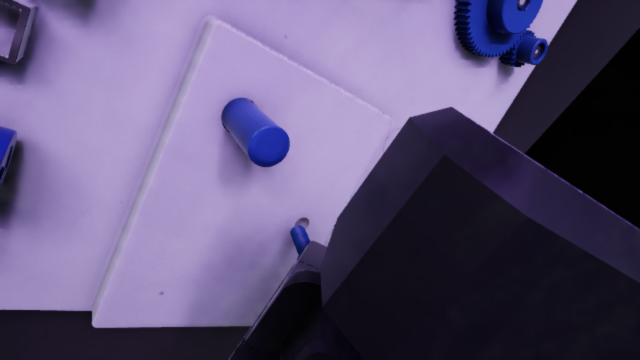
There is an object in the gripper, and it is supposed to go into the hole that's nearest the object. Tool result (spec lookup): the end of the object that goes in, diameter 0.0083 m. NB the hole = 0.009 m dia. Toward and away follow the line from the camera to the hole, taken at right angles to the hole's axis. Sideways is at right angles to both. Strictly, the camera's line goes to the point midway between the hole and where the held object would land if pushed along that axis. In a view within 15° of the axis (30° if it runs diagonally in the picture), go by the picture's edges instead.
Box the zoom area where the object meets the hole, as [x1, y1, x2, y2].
[250, 190, 350, 290]
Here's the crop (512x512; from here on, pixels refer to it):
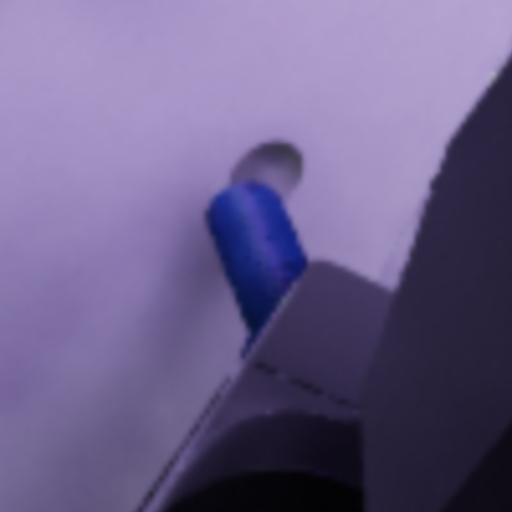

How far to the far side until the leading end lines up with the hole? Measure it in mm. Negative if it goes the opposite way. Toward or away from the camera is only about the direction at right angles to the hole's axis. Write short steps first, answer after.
Leading end at (243, 209), hole at (266, 177)
Gap along the axis ≈ 7.0 mm
Pushed straight in, it lands at (215, 173)
Its miss has a component of 34.7 px to the near side
Scale that way ≈ 6.71 px/mm
Offset = 34.7 / 6.71 = 5.2 mm
Answer: 5.2

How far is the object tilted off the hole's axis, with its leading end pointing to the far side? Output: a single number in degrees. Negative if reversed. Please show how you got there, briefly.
Leading end at (243, 209)
10 mm back along its center line: (271, 275)
If it were straight, that would be at (284, 265)
The difference has a component of 0.7 px to the far side
At about 6.93 px/mm, that's 0.7 / 6.93 = 0.1 mm
Its tail end leans asin(0.1 / 10) = 1° that way, so its leading end points to the near side
Answer: -1

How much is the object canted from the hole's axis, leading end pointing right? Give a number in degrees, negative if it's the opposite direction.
9

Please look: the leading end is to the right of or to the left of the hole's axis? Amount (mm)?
4.1 mm left

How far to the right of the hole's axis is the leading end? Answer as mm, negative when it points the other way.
-4.1
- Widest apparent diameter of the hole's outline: 83 px
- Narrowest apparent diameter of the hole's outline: 59 px
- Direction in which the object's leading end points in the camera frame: [-0.34, -0.54, 0.77]
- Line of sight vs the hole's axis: 44°
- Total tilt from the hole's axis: 9°
